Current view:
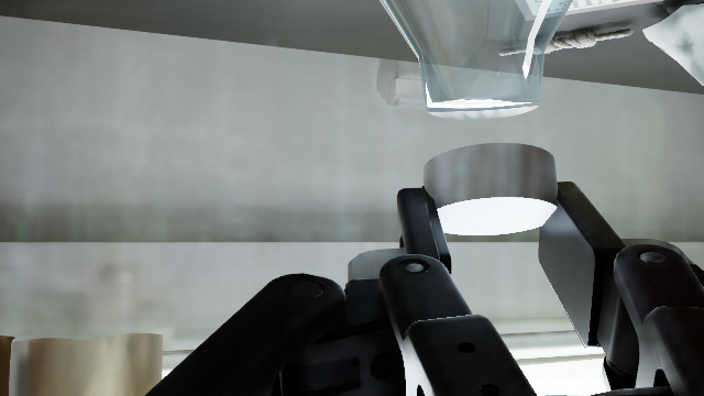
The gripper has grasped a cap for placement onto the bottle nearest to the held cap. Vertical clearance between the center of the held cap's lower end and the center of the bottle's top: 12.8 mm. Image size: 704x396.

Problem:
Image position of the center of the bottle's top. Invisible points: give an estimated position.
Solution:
(482, 107)
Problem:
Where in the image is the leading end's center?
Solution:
(487, 167)
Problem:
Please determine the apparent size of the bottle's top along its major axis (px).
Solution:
115 px
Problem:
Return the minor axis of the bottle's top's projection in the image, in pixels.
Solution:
27 px
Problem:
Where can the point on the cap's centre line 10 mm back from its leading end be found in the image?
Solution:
(490, 209)
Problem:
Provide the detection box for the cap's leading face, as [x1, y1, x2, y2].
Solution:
[423, 142, 554, 188]
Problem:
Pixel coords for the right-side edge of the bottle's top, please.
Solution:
(541, 103)
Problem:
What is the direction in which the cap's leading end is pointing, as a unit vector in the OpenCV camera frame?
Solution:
[-0.01, -0.95, 0.31]
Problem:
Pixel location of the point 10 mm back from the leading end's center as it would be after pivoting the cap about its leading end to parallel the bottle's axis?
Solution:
(489, 211)
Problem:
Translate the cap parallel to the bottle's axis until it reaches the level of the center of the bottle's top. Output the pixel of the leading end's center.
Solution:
(485, 112)
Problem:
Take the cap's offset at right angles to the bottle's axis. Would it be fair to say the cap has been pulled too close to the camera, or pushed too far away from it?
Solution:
pushed
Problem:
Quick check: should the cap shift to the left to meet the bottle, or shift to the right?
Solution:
It should shift to the left.
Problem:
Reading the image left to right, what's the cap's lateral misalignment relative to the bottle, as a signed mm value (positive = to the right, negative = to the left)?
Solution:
+1 mm
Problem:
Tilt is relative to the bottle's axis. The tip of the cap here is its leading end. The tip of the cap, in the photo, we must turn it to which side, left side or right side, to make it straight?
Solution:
right
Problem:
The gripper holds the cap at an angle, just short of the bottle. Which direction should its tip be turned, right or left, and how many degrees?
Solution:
Right, 2 degrees
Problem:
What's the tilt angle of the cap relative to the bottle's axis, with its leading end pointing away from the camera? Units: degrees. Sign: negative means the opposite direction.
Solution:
+11
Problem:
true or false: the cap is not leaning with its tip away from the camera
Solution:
false
